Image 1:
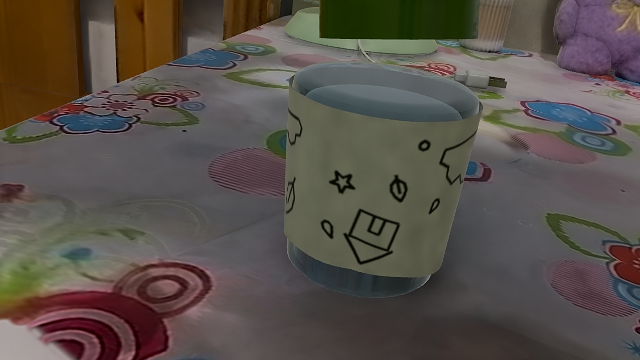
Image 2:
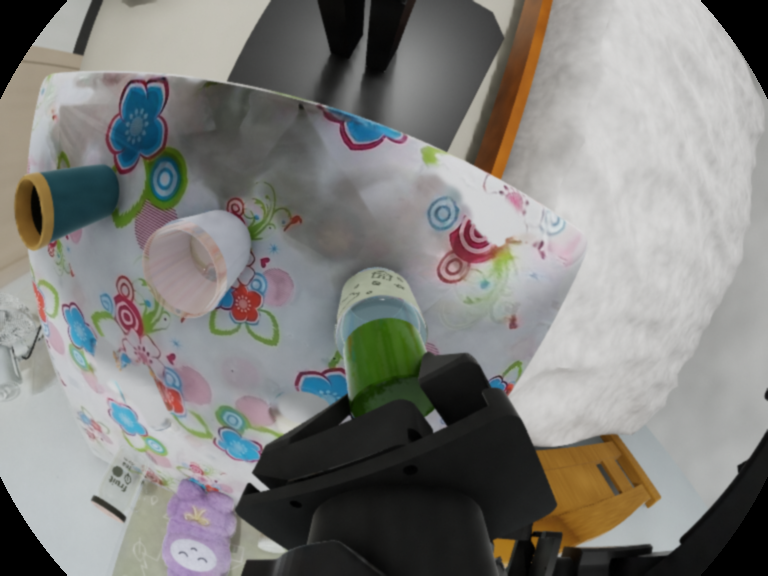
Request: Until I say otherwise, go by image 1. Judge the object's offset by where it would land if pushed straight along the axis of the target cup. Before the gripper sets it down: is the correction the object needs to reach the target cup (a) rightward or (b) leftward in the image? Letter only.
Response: b

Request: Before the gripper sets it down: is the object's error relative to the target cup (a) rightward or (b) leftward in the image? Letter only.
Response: a

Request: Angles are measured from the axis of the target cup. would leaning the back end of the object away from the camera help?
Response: no

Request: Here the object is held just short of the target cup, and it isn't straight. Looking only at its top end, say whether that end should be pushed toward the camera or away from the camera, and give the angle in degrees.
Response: Toward the camera, 8°

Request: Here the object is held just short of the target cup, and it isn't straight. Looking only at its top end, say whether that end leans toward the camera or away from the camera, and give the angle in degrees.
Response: Away from the camera, 8°

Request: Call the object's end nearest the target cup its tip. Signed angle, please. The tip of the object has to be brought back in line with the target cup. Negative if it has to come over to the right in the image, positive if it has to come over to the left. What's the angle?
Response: 7°

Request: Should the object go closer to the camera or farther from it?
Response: Farther
